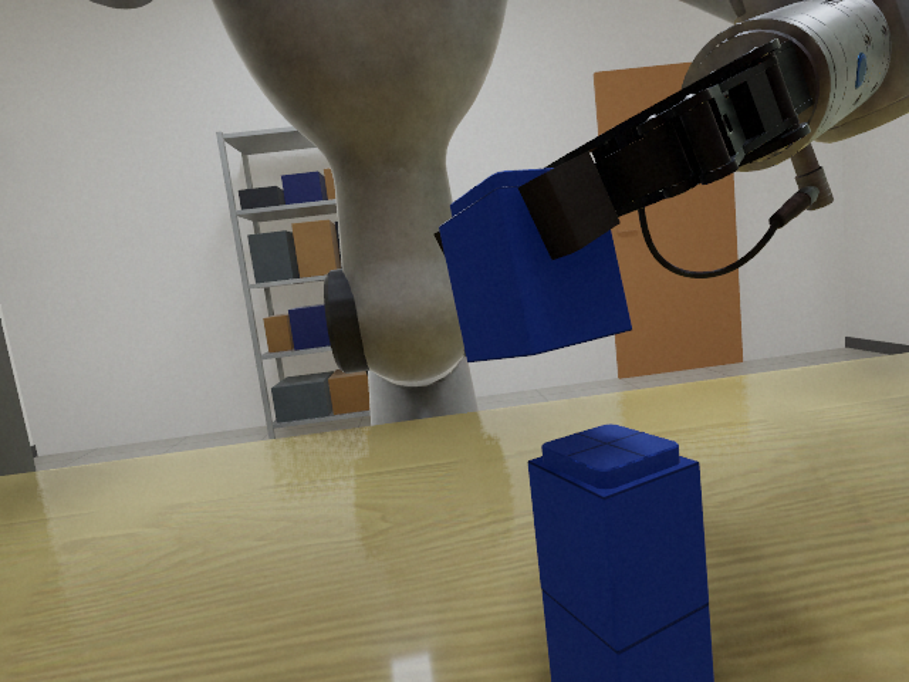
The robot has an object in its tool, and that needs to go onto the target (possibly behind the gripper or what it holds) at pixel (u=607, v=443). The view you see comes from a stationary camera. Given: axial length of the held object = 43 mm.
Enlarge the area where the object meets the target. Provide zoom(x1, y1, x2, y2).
zoom(290, 120, 760, 590)
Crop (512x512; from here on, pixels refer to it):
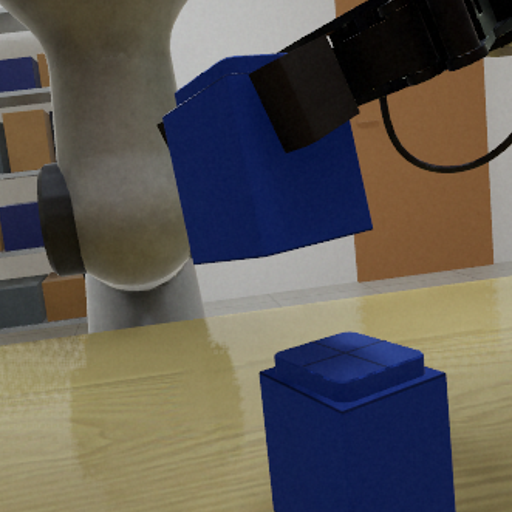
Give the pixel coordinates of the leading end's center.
[279, 248]
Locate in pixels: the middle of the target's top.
[345, 352]
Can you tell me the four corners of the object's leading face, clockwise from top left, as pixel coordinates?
[192, 265], [289, 241], [375, 229], [265, 257]
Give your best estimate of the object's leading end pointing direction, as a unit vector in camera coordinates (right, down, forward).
[0.21, 0.98, 0.01]
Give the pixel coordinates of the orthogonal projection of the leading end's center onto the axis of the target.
[336, 243]
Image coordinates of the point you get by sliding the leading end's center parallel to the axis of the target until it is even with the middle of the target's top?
[289, 354]
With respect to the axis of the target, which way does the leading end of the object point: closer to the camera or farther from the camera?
Closer
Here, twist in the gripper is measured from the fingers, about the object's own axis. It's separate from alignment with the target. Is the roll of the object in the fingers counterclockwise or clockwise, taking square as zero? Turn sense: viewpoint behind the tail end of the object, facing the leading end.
Clockwise
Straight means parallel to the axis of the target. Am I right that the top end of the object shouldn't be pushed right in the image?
No
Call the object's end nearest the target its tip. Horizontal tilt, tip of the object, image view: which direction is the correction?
Left
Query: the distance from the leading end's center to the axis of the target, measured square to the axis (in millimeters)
13.3
